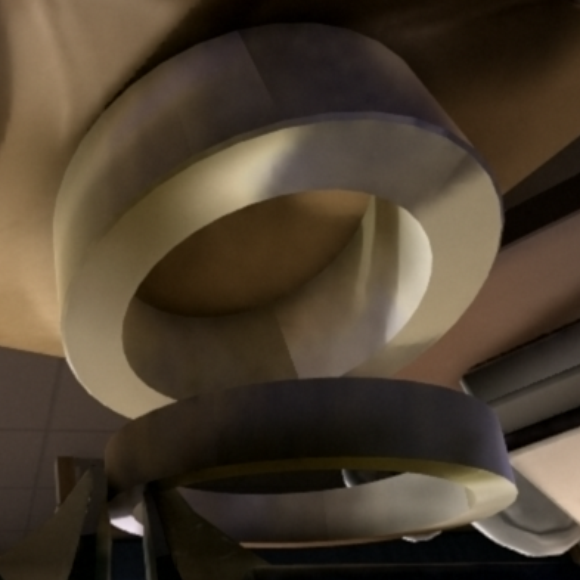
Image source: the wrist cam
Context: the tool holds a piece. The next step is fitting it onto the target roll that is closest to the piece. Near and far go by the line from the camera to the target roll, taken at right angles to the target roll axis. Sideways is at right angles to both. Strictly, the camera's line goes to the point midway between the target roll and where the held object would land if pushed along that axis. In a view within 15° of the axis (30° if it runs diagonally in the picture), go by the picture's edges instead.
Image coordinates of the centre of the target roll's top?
(270, 321)

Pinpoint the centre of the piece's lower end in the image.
(284, 456)

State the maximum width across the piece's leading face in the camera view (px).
392 px

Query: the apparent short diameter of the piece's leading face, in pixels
119 px

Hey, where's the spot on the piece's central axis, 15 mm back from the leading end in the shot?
(290, 515)

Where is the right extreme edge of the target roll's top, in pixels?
(505, 238)

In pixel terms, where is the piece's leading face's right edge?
(496, 435)

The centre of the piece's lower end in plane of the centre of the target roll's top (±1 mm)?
No

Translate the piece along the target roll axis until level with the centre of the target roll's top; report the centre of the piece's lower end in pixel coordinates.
(252, 357)

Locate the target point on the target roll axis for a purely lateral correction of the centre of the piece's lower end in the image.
(307, 424)

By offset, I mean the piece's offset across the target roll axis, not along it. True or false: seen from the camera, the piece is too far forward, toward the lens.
False

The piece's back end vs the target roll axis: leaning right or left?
Left

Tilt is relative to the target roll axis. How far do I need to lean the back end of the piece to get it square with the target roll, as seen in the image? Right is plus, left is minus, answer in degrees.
10.9°

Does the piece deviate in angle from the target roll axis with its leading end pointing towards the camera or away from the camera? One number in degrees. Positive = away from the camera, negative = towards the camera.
-7.5

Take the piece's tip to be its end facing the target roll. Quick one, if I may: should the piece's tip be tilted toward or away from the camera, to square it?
Away
